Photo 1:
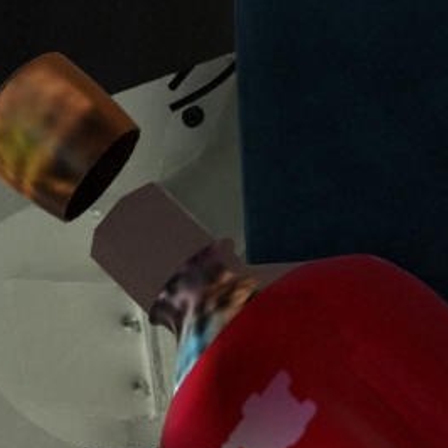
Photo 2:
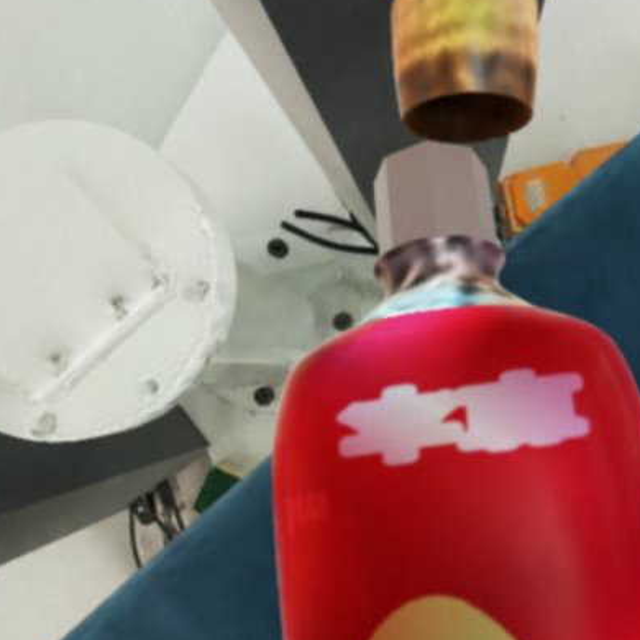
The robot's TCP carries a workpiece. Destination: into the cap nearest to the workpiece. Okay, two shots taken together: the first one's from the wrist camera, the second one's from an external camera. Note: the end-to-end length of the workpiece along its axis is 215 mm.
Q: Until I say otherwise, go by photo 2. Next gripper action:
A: Tilt the workpiece's tail end 4° left and 17° farther from the camera, pivoting on its leading end. Move the workpiece 8.4 mm right and 5.4 mm closer to the camera. Then slide it straight in.
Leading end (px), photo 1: (128, 222)
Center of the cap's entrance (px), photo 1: (102, 175)
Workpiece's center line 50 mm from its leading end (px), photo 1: (276, 365)
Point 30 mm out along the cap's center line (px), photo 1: (204, 259)
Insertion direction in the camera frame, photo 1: [-0.77, -0.63, -0.05]
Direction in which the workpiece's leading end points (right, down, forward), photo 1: [-0.69, -0.68, 0.24]
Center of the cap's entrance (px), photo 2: (467, 119)
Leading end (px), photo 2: (430, 176)
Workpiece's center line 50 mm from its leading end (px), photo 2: (453, 395)
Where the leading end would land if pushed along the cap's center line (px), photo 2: (428, 130)
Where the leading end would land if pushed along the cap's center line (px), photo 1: (96, 195)
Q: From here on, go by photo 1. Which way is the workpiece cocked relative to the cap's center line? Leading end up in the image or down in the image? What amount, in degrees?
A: Up, 4°
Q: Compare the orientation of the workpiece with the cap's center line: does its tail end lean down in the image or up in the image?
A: Down
